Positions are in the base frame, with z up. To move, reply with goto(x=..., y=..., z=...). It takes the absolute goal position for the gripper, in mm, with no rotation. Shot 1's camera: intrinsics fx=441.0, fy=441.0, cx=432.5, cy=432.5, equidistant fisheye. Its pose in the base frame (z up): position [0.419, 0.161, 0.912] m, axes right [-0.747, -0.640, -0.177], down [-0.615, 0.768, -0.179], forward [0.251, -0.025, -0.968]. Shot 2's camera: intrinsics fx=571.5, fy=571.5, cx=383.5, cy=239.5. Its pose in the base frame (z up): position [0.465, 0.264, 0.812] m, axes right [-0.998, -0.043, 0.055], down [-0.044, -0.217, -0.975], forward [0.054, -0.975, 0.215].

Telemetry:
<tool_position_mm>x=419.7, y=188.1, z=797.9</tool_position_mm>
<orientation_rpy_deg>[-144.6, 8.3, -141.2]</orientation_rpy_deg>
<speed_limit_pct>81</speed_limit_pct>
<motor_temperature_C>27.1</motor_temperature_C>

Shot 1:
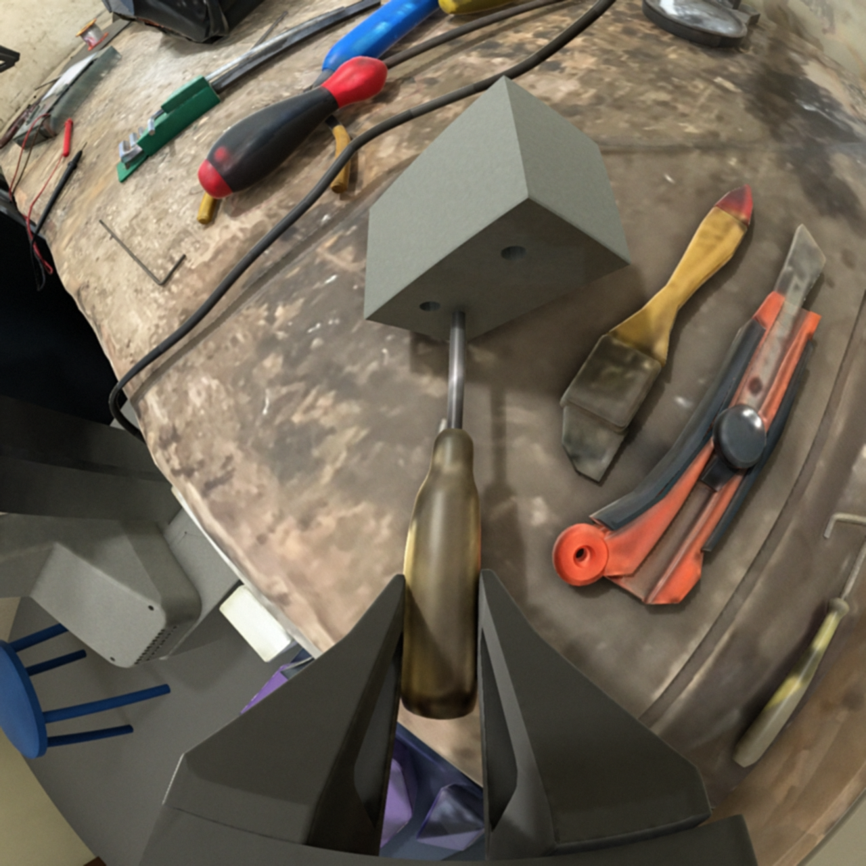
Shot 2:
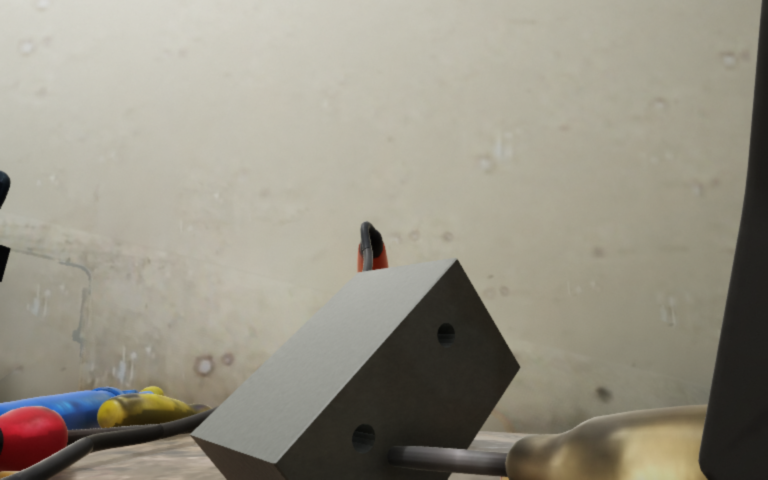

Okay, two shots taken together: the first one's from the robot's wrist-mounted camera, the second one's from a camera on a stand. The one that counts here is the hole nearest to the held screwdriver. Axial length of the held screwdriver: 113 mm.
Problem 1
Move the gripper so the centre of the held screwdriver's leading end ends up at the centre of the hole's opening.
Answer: goto(x=426.2, y=192.8, z=801.9)
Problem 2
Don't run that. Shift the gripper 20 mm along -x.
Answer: goto(x=399.7, y=188.1, z=797.9)
